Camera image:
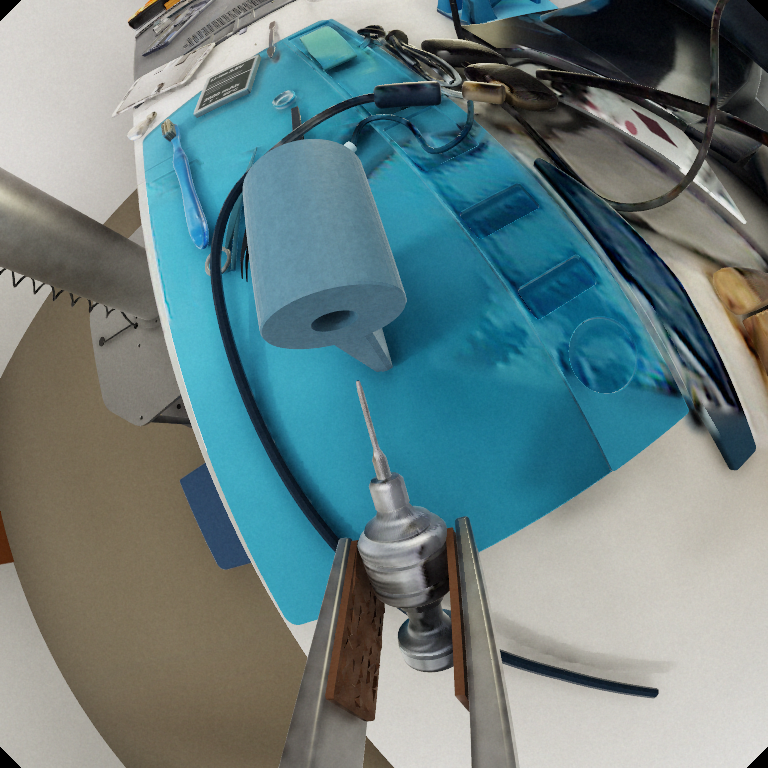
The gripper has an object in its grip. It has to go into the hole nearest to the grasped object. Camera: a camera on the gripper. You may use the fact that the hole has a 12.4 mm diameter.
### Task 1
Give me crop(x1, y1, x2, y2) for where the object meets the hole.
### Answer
crop(220, 280, 490, 550)
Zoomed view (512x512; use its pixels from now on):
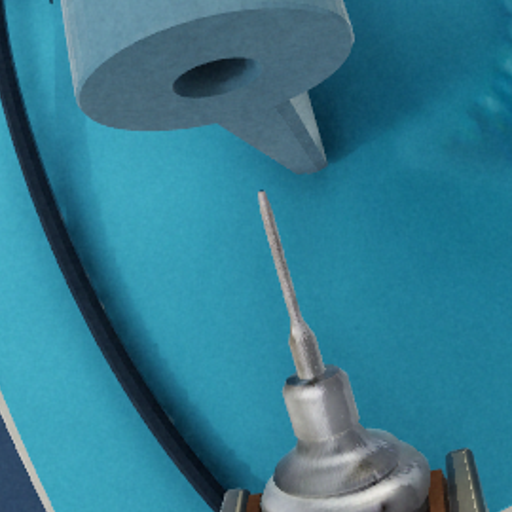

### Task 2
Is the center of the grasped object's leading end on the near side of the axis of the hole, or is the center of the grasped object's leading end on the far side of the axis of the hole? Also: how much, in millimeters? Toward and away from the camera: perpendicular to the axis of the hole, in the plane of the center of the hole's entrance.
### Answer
far side, 3.6 mm

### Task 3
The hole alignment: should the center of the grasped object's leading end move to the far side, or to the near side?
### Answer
near side

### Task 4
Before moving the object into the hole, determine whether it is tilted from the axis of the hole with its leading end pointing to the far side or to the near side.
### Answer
near side

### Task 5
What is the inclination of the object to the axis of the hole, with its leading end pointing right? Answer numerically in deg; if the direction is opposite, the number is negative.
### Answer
-1
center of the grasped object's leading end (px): x=260, y=189
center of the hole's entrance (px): x=217, y=78
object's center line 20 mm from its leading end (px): x=300, y=332
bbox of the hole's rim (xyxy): [172, 57, 262, 97]
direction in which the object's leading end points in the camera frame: [-0.26, -0.96, -0.06]
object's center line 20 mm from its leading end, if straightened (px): x=299, y=337
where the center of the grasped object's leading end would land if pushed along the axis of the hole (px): x=234, y=84
